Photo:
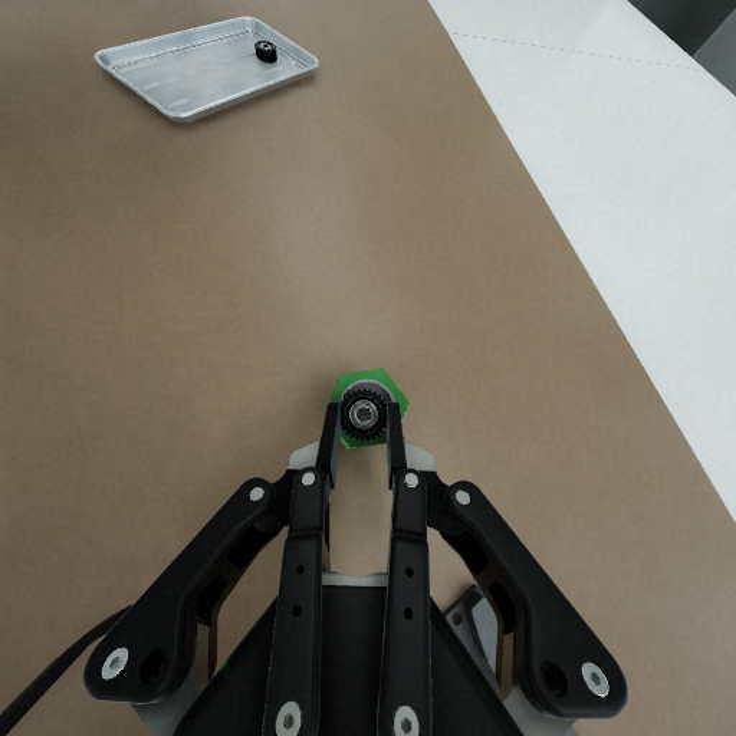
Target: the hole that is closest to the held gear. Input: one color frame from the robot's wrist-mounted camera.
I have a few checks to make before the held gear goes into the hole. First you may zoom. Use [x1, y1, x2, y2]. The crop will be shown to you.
[280, 320, 430, 470]
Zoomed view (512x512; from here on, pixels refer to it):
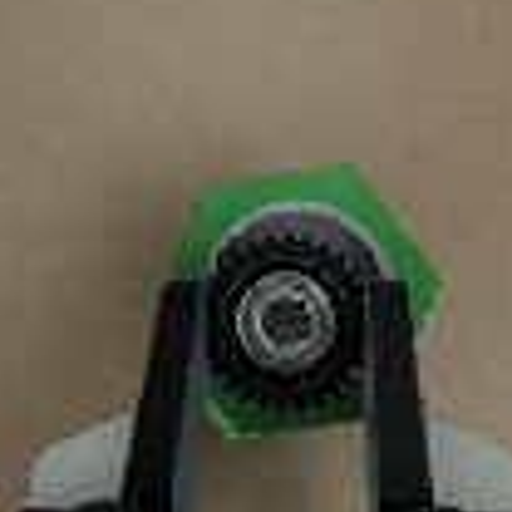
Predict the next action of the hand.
Move the held gear 1 mm to the right and 2 mm toward the top of the picture. Then guide it straight in.
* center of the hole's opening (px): [296, 299]
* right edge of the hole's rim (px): [387, 299]
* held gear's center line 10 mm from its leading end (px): [285, 321]
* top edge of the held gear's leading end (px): [288, 230]
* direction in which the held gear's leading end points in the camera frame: [0.02, 0.07, 1.00]
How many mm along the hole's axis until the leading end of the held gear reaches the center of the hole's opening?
Unclear from nearly end-on: about 0 to 9 mm. A look from the side would settle it.
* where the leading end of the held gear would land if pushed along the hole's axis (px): [288, 313]
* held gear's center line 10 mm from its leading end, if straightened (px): [285, 321]
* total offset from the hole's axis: 3 mm
